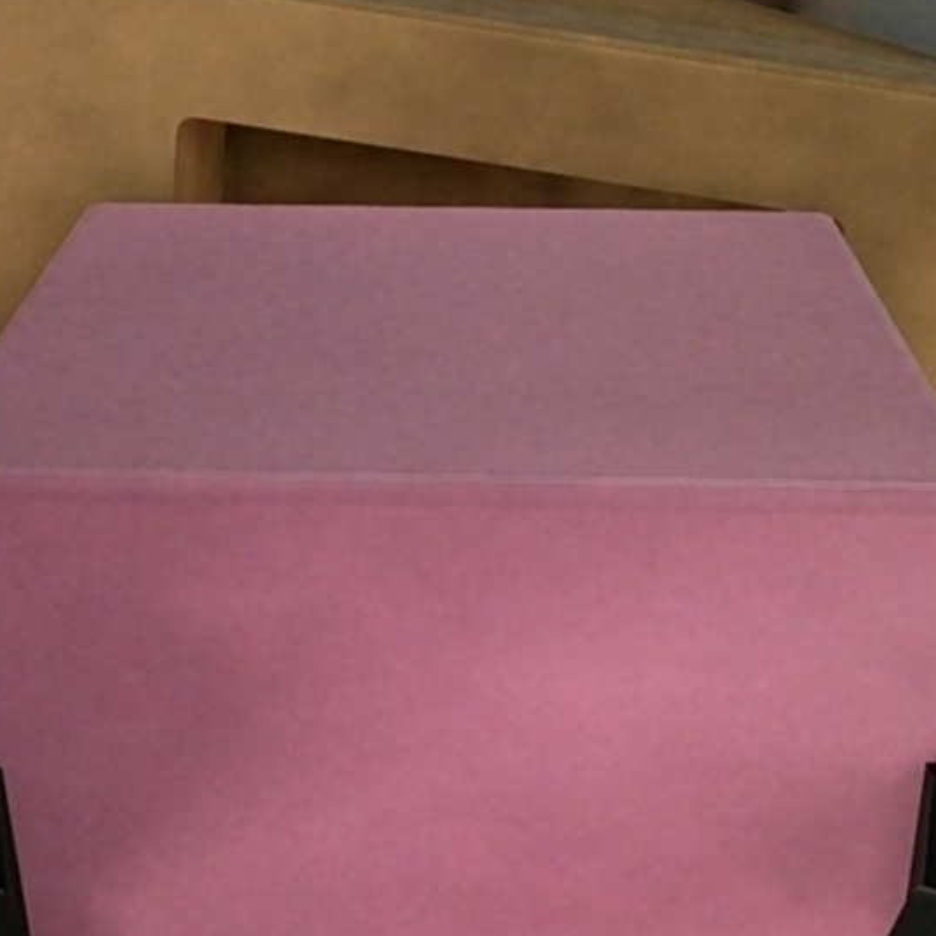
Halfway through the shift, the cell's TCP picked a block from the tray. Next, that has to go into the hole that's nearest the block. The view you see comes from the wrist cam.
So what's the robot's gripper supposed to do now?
Swing the block's tail end 10 degrees to the near side, pivoting on its leading end. Turn it 8 degrees clockwise, as seen from its tail end. Move the block 0.7 mm right and 1.1 mm to the far side. Then push it straight in.
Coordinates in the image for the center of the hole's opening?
(475,482)
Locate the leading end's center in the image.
(467,520)
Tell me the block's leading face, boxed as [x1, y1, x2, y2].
[89, 198, 850, 789]
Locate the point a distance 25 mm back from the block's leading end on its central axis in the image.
(465,654)
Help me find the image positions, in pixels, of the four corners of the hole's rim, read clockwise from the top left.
(181,115), (862,216), (735,805), (127,722)
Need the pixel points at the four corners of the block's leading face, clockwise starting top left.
(89,198), (850,204), (783,789), (149,785)
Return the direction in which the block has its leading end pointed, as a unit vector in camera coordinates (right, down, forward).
[0.00, -0.47, 0.88]
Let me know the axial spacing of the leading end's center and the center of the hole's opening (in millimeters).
16.2
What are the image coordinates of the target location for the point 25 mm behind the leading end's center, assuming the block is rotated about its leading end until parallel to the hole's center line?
(462,614)
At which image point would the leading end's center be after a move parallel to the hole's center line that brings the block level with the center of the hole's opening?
(470,472)
